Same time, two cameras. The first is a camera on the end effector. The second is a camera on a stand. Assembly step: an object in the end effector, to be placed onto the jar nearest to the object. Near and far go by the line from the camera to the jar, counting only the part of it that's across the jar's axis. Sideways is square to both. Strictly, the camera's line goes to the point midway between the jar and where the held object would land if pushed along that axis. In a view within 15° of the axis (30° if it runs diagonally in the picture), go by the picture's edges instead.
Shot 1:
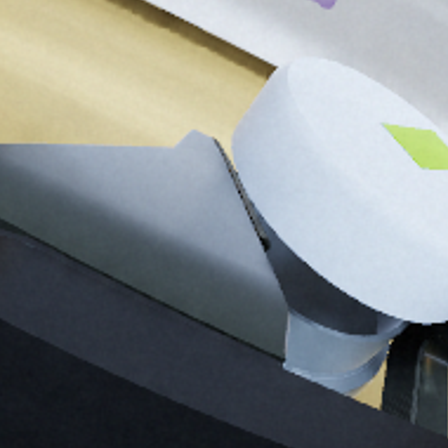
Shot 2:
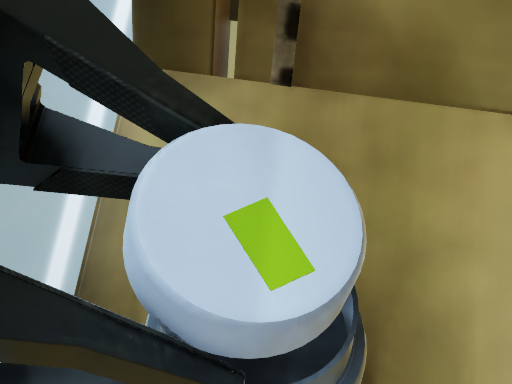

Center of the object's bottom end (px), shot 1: [353, 212]
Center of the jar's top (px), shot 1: [327, 243]
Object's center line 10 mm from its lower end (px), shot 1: [391, 168]
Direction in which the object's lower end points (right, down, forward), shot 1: [-0.58, 0.70, 0.42]
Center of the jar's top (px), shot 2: [259, 303]
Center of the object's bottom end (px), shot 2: [238, 253]
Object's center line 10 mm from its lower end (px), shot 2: [247, 228]
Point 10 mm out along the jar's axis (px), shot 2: [262, 277]
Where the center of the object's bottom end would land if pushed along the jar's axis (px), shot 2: [235, 287]
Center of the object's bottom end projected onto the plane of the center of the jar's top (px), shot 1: [312, 258]
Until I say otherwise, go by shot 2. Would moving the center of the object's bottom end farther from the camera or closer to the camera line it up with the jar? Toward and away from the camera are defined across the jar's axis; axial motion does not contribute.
Closer
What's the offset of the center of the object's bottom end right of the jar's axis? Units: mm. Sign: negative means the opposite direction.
-5.3
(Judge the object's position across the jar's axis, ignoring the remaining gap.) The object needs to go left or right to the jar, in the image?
Right
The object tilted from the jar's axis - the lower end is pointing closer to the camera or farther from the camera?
Farther
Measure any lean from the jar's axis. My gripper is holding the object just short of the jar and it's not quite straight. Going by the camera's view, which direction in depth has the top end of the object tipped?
Toward the camera
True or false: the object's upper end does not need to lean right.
true
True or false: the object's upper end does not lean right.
false
